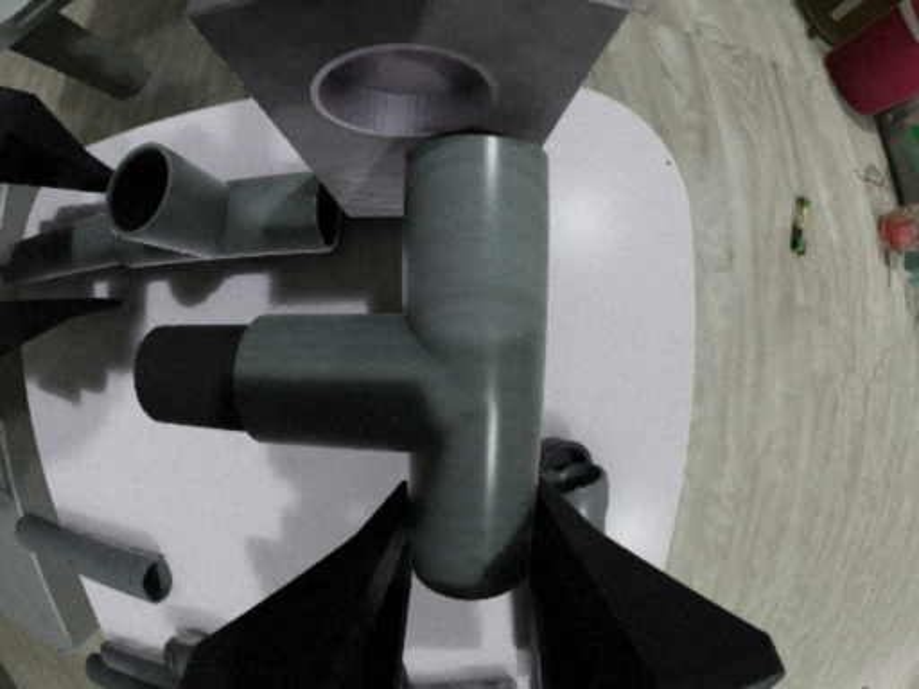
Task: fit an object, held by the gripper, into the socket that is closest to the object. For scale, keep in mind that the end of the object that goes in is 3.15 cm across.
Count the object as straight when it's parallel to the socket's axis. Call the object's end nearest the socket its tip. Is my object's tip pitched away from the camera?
No.
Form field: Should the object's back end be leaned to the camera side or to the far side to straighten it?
The back end should be leaned 7° to the camera side.
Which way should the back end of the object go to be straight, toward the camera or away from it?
Toward the camera, by 7°.
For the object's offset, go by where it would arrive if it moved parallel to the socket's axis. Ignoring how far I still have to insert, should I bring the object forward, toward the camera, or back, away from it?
I should bring it forward.
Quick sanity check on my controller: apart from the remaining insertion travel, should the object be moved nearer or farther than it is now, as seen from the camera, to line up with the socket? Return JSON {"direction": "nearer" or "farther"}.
{"direction": "nearer"}
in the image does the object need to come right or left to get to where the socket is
left
